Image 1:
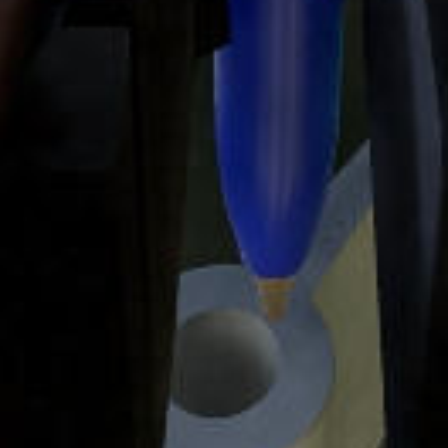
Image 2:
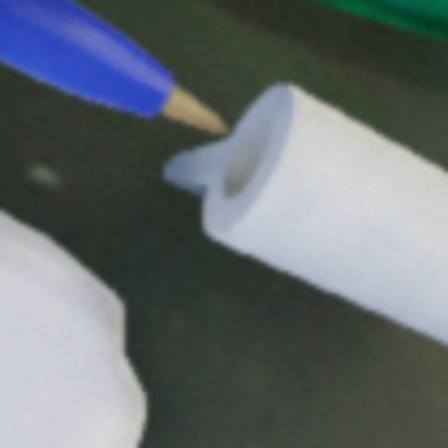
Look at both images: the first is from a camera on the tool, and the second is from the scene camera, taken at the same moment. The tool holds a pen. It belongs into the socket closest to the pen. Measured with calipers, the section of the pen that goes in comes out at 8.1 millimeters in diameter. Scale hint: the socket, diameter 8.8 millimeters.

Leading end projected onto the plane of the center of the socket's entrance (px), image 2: (242, 138)
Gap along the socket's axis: 1.6 mm
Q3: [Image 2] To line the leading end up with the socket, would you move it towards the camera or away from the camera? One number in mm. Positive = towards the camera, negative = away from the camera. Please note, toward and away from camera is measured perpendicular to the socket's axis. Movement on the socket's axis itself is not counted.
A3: 4.0
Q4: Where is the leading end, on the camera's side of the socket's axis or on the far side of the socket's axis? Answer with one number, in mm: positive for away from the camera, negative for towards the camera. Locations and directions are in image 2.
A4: 4.0
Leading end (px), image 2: (229, 132)
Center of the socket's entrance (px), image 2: (246, 158)
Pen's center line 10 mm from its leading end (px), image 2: (143, 86)
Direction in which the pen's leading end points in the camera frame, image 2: [0.80, 0.44, 0.39]
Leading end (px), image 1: (273, 325)
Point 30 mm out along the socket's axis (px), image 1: (210, 47)
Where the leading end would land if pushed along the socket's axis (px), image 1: (273, 339)
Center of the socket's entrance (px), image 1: (219, 360)
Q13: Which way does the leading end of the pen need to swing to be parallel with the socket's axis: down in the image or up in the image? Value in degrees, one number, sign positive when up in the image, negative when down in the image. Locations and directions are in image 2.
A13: 0.6
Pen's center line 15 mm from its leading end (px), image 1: (276, 181)
